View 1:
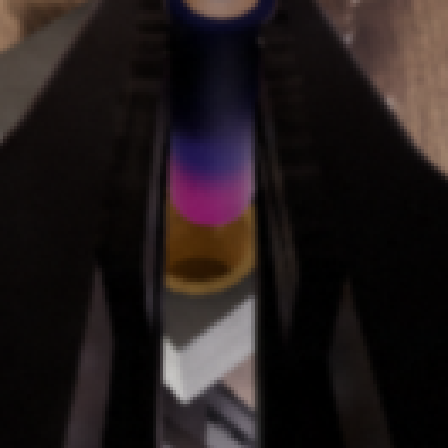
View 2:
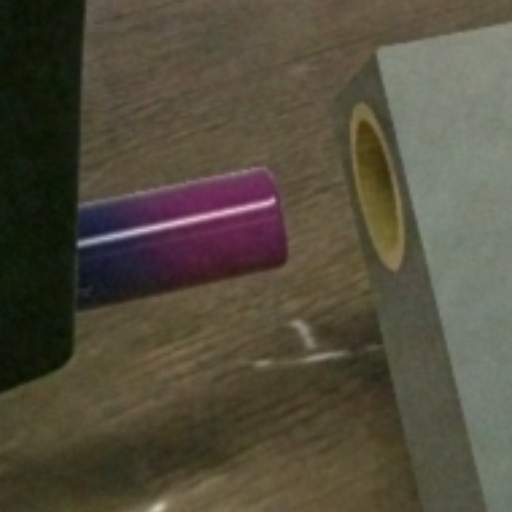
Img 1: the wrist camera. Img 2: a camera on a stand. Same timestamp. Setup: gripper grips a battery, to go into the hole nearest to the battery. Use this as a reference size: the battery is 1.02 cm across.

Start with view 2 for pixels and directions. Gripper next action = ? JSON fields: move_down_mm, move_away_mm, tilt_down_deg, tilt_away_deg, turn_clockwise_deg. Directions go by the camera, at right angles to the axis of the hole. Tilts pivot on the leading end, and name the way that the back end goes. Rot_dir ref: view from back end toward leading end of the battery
{"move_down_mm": -0.8, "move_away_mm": -2.6, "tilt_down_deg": 0, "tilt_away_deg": -1, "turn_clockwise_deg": 0}

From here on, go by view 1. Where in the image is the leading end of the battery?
[211, 191]

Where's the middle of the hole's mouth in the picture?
[197, 234]

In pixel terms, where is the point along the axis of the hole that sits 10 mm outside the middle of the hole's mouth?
[196, 205]

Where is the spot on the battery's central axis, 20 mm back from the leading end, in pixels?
[214, 114]

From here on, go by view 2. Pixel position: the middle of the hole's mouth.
[376, 186]

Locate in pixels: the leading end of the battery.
[279, 215]

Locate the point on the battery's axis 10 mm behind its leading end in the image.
[179, 237]

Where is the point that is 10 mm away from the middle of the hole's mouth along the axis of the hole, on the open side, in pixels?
[278, 207]

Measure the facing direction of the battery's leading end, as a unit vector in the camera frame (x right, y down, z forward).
[0.95, -0.18, 0.25]

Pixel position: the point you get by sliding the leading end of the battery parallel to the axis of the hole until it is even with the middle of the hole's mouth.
[371, 195]

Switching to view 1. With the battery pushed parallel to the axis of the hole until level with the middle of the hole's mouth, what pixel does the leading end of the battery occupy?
[211, 220]

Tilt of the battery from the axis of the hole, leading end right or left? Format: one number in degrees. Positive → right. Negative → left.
-1
